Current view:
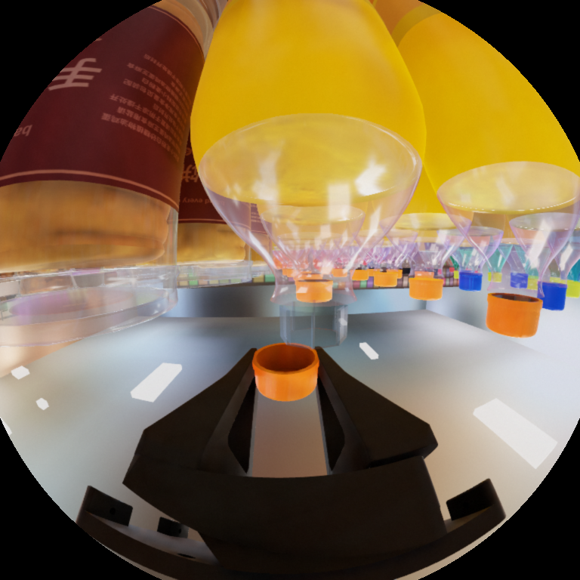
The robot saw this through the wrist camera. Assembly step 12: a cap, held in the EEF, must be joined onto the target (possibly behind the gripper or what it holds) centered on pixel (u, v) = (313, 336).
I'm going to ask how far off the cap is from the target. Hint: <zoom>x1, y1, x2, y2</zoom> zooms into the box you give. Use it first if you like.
<zoom>210, 280, 390, 460</zoom>
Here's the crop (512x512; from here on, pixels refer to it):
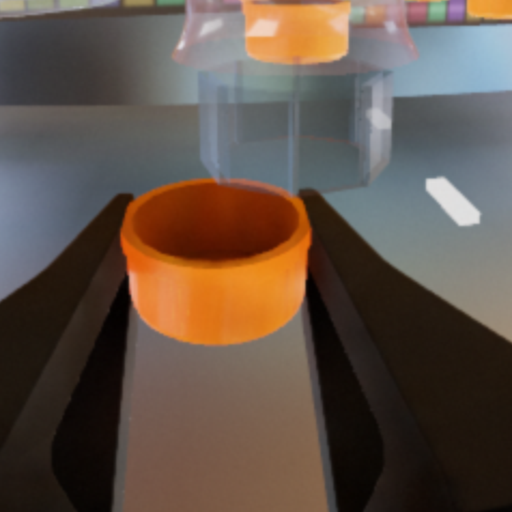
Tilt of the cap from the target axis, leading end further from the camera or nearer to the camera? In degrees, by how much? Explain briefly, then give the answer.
Leading end at [215, 217]
10 mm back along its center line: [217, 267]
If it were straight, that would be at [217, 269]
The difference has a component of 1.9 px further from the camera
At about 2.8 px/mm, that's 1.9 / 2.8 = 0.7 mm
Its rear end leans asin(0.7 / 10) = 4° that way, so its leading end points nearer to the camera
So: 4° nearer
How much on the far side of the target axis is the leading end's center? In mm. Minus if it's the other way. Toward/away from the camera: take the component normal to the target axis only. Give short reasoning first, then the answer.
Leading end at [215, 217], target at [295, 161]
Gap along the axis ≈ 14.2 mm
Pushed straight on, it lands at [213, 135]
Its miss has a component of 26.9 px further from the camera
Scale that way ≈ 2.08 px/mm
Offset = 26.9 / 2.08 = 12.9 mm
So: 12.9
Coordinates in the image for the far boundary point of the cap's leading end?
[219, 177]
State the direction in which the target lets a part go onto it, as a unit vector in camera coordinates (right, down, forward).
[-0.02, -0.99, -0.12]
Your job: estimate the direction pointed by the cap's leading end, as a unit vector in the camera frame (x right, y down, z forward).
[-0.02, -0.98, -0.19]
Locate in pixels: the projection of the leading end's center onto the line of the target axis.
[293, 252]
